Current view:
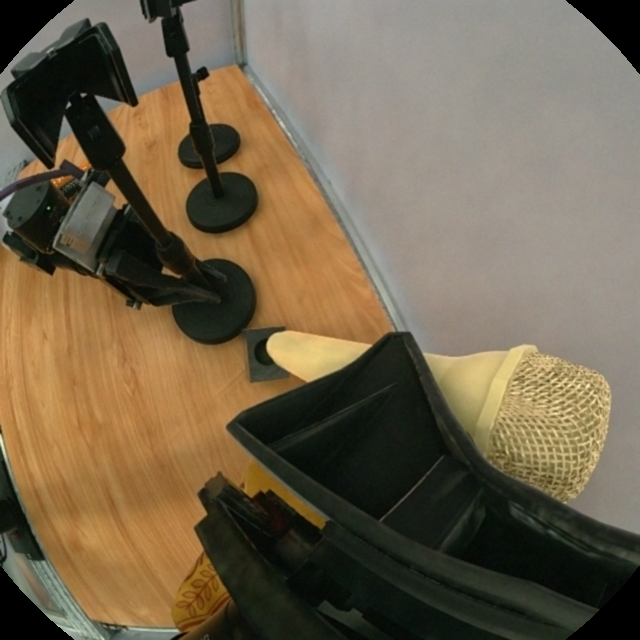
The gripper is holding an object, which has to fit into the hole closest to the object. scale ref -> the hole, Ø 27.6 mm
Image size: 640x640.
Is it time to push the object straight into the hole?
Not yet. Tilt the object's tail end 4 deg to the left and 4 deg toward the top of the picture, pivoting on its leading end. Move the object 3 mm to the left and 8 mm toward the bottom of the picture. Then slide it straight in.

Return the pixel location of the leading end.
(279, 346)

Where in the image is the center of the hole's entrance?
(267, 352)

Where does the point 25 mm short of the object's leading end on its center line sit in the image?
(290, 350)

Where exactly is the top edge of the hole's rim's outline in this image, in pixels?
(267, 338)

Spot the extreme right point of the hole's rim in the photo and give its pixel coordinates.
(280, 351)

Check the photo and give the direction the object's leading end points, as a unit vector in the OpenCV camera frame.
[-0.49, -0.05, 0.87]

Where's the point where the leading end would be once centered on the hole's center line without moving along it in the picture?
(276, 355)

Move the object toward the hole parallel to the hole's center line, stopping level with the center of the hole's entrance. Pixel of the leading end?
(270, 344)

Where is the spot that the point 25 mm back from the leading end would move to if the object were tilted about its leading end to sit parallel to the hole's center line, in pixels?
(288, 347)
